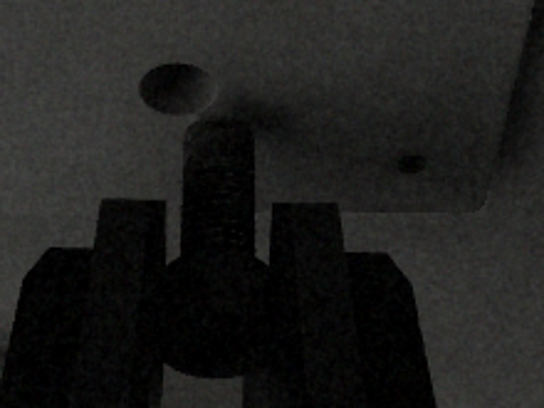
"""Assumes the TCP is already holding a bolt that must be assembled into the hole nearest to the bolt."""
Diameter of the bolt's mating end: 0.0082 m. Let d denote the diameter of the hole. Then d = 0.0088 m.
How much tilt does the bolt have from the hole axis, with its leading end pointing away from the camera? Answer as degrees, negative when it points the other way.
-0.1

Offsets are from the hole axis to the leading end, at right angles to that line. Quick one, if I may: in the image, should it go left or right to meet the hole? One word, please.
left

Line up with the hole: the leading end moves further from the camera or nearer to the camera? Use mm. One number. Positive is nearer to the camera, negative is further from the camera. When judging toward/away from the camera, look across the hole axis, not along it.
3.3

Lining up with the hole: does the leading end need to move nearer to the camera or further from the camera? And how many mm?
3.3 mm nearer
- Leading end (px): (219, 137)
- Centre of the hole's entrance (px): (178, 90)
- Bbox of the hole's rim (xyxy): [140, 64, 216, 115]
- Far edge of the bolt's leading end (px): (218, 160)
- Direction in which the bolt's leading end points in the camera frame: [-0.02, -0.71, 0.71]
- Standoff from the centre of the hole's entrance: 4.4 mm
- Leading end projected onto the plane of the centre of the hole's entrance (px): (219, 109)
